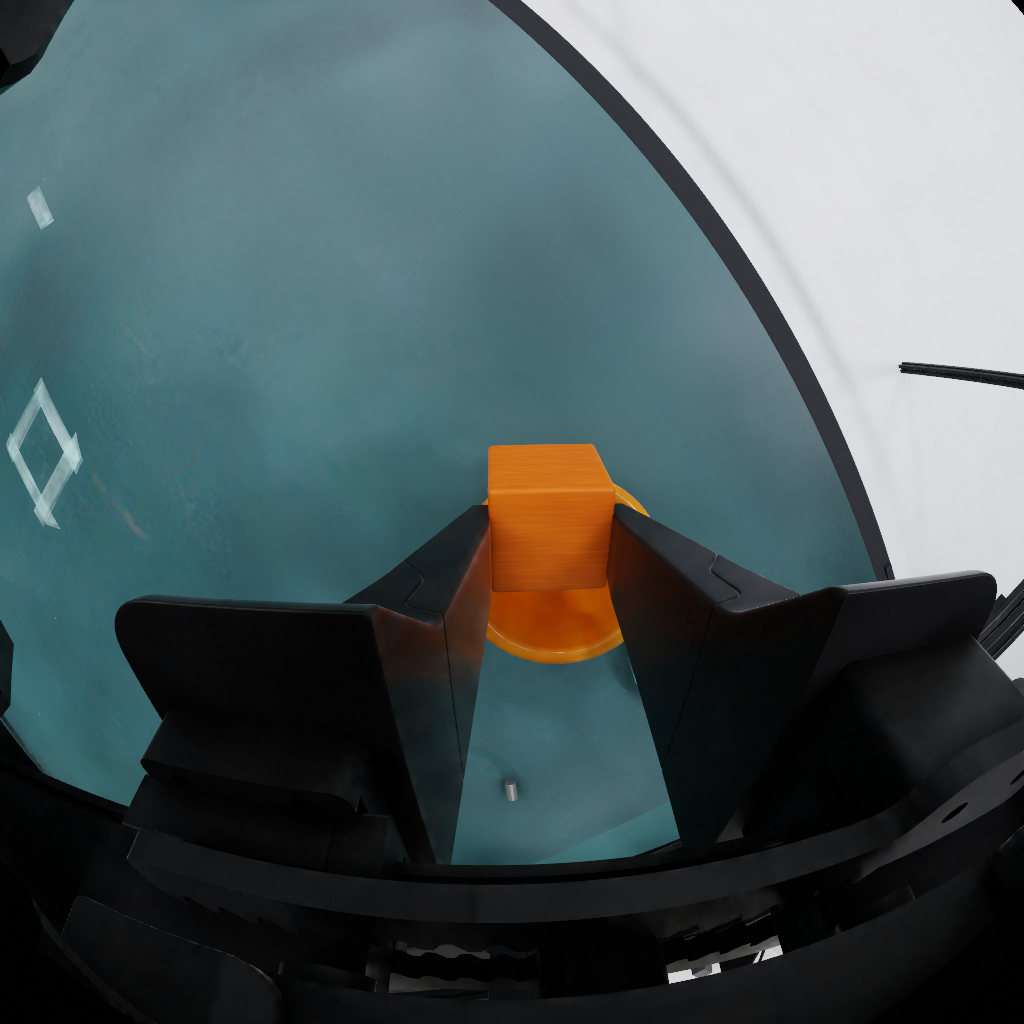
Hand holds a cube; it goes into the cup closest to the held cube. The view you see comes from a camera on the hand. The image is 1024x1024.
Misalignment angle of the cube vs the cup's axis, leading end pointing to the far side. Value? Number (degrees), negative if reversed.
-12
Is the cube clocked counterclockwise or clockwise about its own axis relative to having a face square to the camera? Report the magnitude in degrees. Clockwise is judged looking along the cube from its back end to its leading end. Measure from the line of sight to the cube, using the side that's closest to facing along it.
11 deg clockwise
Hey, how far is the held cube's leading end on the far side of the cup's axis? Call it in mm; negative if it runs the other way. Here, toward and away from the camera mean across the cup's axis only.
-27.5
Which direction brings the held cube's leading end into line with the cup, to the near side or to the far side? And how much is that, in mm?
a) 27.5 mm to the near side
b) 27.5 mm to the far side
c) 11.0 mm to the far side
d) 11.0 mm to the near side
b
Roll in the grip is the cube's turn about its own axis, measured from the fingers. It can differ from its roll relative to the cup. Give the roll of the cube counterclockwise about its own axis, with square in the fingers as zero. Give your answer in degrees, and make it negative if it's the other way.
0
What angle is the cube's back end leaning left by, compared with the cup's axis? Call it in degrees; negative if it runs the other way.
-2
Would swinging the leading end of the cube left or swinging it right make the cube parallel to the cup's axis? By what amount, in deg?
2 deg right
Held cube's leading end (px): (540,490)
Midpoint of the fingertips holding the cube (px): (541,527)
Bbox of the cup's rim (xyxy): [470, 490, 649, 653]
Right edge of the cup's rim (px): (649,565)
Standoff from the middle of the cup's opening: 6.4 mm
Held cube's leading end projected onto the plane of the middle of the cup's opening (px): (540,484)
